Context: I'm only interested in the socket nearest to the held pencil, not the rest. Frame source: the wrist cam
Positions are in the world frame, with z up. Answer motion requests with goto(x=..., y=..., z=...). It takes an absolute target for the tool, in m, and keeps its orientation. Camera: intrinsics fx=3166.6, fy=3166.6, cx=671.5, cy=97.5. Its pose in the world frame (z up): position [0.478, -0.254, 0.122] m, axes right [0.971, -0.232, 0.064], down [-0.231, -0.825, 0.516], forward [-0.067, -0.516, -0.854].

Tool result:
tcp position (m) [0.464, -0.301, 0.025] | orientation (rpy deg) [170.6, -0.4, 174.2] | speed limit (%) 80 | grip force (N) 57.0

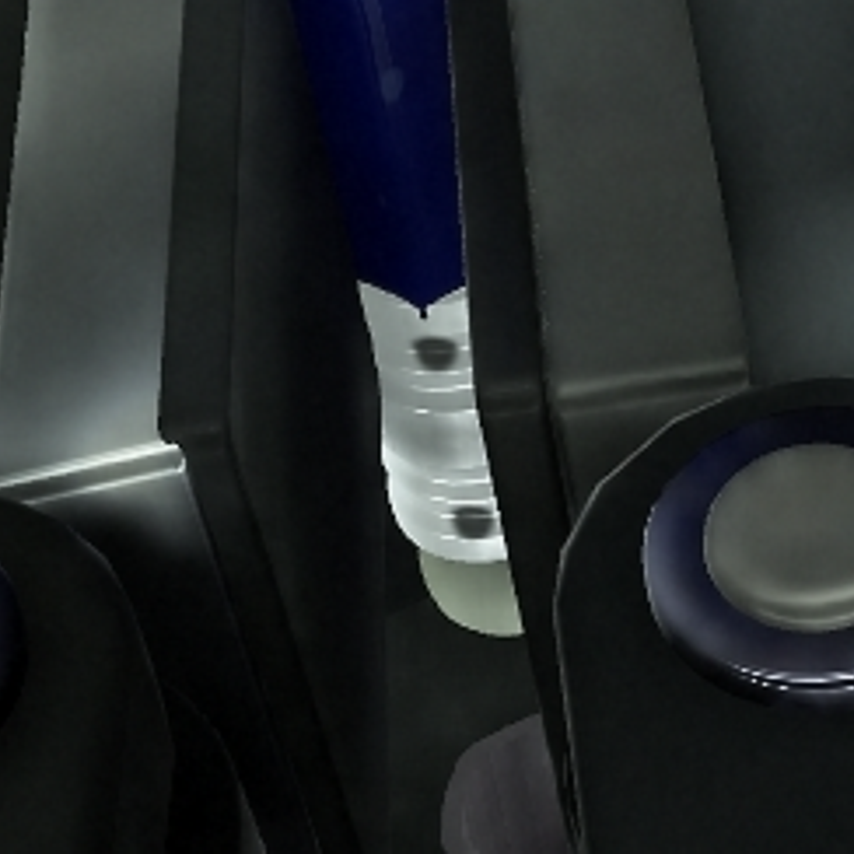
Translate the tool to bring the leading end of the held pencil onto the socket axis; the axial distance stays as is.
goto(x=0.465, y=-0.301, z=0.028)
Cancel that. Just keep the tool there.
goto(x=0.464, y=-0.301, z=0.025)
